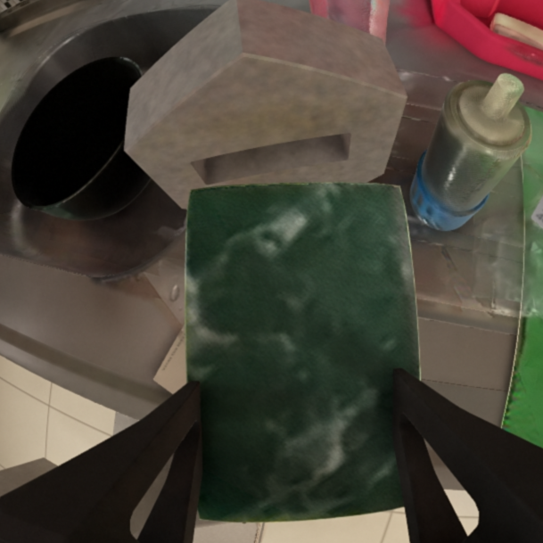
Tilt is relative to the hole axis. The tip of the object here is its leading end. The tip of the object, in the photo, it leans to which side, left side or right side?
right
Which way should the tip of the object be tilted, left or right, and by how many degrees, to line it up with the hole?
Left, 6 degrees
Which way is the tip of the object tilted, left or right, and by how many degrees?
Right, 6 degrees
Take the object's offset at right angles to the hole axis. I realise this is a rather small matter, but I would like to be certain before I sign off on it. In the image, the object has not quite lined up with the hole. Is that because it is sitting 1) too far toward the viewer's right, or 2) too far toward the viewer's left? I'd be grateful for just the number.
1
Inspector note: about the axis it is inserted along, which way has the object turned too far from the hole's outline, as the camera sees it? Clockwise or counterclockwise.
clockwise
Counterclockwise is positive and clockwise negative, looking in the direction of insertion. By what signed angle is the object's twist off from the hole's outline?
-7°
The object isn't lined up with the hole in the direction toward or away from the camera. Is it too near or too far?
Too near
